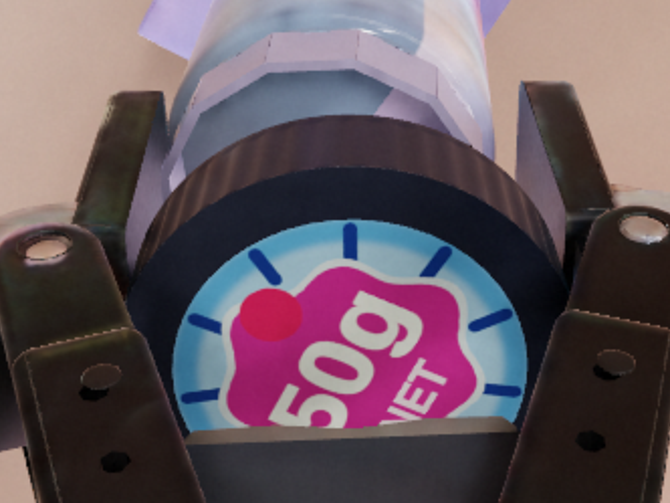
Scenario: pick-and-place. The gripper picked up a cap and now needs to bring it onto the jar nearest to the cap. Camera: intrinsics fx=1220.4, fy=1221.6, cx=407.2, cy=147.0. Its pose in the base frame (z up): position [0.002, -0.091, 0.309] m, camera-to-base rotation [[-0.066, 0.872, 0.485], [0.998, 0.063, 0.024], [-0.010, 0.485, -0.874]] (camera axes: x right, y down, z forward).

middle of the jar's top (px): [325, 206]
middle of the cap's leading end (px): [349, 309]
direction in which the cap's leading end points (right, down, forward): [-0.04, -0.42, 0.90]
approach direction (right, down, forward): [0.01, -0.49, 0.87]
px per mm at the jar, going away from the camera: 6.2
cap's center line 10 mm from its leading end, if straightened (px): [345, 362]
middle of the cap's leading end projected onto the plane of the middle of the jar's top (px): [358, 206]
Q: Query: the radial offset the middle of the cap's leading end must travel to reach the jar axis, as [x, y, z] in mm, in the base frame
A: [0.4, -4.5, 0.0]
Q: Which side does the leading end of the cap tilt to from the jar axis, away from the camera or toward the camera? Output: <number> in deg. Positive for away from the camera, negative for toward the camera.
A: +4
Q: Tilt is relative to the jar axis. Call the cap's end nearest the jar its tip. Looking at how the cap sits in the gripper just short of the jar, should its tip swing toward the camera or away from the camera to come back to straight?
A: Its tip should swing 4° toward the camera.
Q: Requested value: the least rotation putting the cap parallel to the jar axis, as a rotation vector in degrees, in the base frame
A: [3, 4, 0]
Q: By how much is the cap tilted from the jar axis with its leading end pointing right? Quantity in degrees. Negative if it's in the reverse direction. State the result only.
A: -3
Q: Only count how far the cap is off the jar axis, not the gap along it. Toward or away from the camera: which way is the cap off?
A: Toward the camera
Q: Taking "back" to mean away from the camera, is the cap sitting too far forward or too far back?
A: too far forward
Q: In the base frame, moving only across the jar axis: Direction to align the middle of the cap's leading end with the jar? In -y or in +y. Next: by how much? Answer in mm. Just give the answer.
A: -y, 4.5 mm
